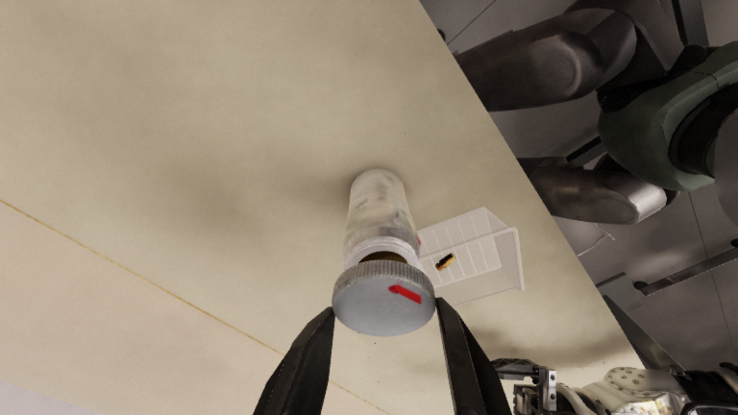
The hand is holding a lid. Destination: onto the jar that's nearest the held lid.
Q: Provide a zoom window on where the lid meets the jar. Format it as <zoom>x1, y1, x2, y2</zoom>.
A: <zoom>300, 200, 450, 350</zoom>
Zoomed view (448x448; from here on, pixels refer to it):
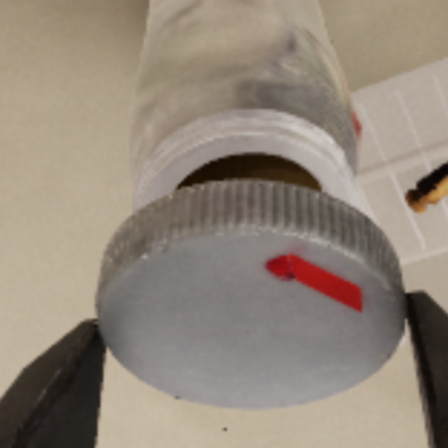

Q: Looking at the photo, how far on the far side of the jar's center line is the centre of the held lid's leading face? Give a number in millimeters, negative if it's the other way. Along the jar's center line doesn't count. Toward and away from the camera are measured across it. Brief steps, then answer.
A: Leading end at [249, 282], jar at [245, 222]
Gap along the axis ≈ 19.8 mm
Pushed straight on, it lands at [244, 201]
Its miss has a component of 21.2 px nearer to the camera
Scale that way ≈ 3.82 px/mm
Offset = 21.2 / 3.82 = 5.5 mm
Final answer: -5.5

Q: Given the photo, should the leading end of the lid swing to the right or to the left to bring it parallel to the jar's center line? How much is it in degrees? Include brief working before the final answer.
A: Leading end at [249, 282]
10 mm back along its center line: [249, 335]
If it were straight, that would be at [252, 331]
The difference has a component of 3.0 px to the left
At about 6.28 px/mm, that's 3.0 / 6.28 = 0.5 mm
Its rear end leans asin(0.5 / 10) = 3° that way, so its leading end points to the right
Final answer: 3 degrees left

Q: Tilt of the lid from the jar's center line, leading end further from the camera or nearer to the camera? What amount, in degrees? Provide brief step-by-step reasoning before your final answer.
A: Leading end at [249, 282]
10 mm back along its center line: [249, 335]
If it were straight, that would be at [252, 331]
The difference has a component of 3.9 px further from the camera
At about 4.19 px/mm, that's 3.9 / 4.19 = 0.9 mm
Its rear end leans asin(0.9 / 10) = 5° that way, so its leading end points nearer to the camera
Final answer: 5 degrees nearer

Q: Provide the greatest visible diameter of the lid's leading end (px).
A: 300

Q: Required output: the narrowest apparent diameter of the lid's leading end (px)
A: 186

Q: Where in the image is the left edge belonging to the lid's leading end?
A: [102, 283]

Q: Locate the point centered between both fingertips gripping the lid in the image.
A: [251, 307]

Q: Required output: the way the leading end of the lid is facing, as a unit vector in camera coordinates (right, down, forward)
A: [0.04, -0.57, 0.82]

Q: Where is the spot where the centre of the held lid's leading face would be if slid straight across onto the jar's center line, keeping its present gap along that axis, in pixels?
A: [251, 304]
